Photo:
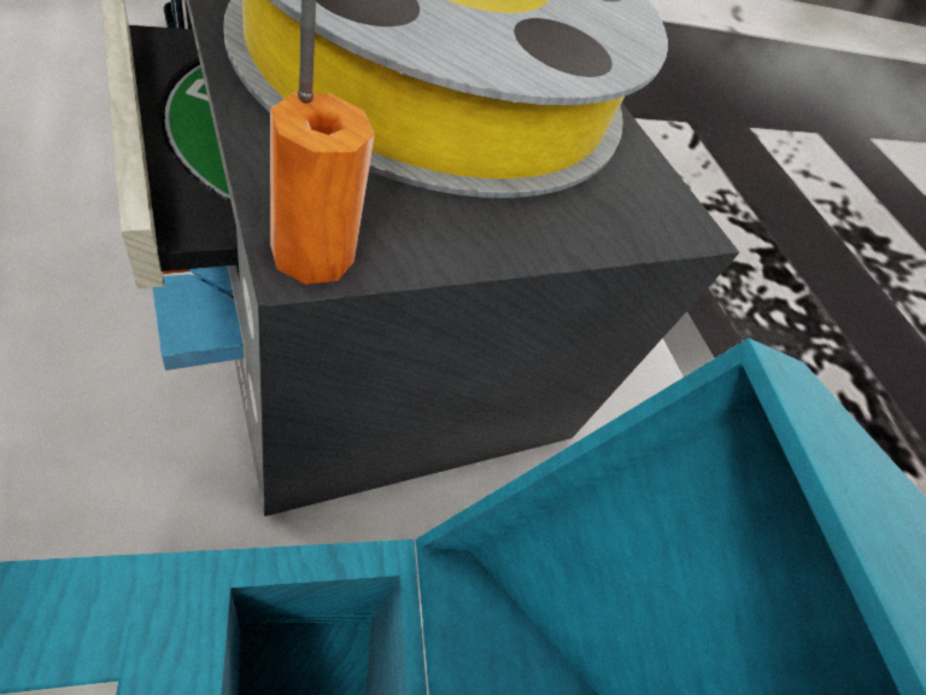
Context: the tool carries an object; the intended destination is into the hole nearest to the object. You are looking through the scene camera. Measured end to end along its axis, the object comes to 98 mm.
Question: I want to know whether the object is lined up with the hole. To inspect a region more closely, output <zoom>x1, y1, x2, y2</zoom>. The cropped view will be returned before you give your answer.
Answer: <zoom>210, 0, 410, 200</zoom>
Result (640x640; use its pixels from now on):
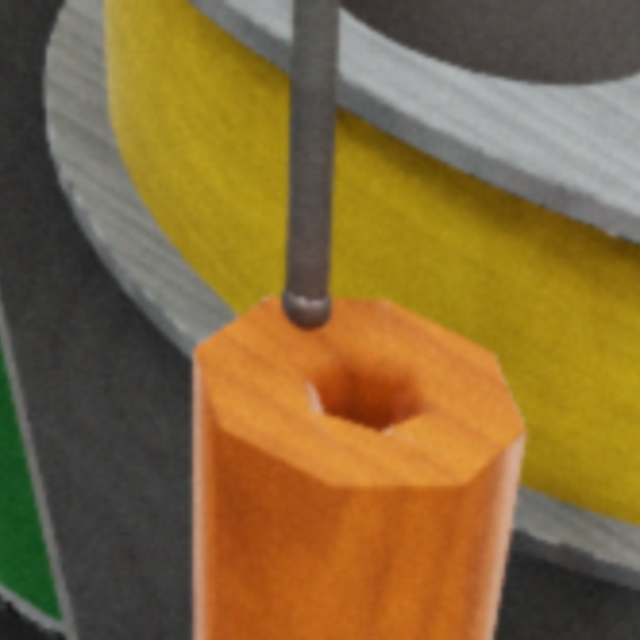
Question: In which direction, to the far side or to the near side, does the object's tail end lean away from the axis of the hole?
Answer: far side
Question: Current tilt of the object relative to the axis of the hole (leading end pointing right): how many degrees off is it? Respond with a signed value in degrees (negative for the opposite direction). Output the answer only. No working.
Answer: 1
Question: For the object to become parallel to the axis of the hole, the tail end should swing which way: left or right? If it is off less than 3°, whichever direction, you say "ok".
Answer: ok
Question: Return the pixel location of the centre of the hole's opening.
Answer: [363, 387]
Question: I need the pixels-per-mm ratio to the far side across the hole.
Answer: 8.3
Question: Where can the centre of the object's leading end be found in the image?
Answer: [306, 328]
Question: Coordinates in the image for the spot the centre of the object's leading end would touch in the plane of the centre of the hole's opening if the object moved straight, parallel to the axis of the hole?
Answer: [305, 343]
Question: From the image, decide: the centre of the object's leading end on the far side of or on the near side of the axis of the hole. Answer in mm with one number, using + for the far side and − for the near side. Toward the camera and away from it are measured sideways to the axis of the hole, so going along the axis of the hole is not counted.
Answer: 4
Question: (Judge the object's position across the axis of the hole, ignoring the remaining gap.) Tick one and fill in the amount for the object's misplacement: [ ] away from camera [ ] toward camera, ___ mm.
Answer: Away from camera, 4 mm
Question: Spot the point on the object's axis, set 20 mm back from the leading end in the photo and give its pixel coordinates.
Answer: [315, 26]
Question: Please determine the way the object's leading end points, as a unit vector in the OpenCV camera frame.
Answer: [-0.22, 0.68, 0.70]
